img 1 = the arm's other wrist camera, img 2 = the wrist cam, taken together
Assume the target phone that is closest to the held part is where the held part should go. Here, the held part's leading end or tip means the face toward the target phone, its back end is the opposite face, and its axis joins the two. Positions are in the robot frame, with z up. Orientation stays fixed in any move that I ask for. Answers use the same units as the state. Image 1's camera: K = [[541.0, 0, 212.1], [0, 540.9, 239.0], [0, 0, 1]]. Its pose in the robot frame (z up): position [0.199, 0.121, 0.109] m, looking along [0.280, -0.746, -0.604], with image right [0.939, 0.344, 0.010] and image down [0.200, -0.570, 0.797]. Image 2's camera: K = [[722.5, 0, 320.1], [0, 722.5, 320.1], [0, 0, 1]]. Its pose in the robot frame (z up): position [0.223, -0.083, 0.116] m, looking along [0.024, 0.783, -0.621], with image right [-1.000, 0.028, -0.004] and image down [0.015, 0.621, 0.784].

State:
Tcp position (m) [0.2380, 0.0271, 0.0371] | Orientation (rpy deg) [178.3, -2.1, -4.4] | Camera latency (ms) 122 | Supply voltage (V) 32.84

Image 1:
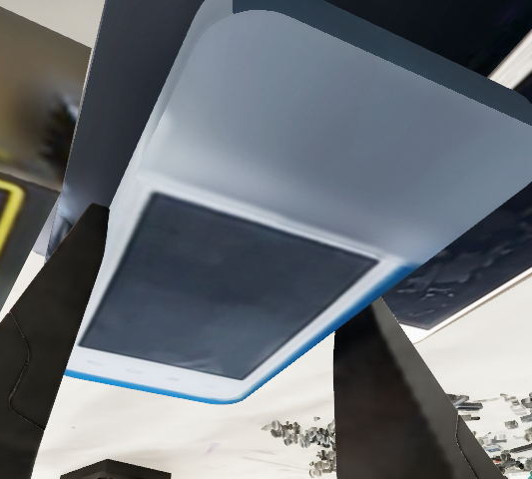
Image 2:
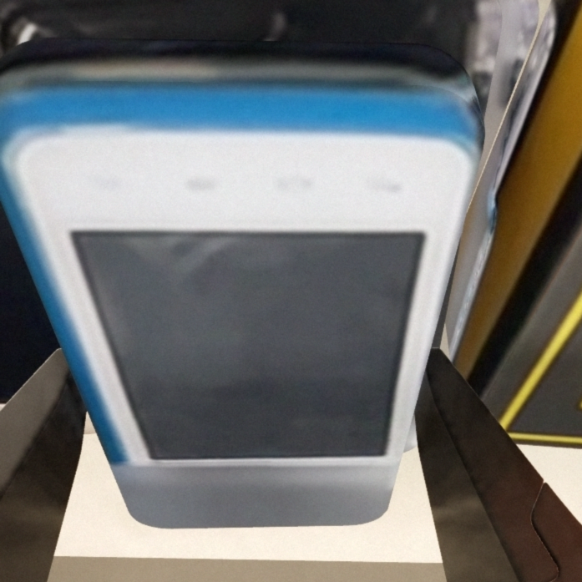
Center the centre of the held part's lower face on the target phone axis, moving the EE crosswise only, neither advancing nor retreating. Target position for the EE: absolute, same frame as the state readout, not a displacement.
[0.2358, 0.0365, 0.0371]
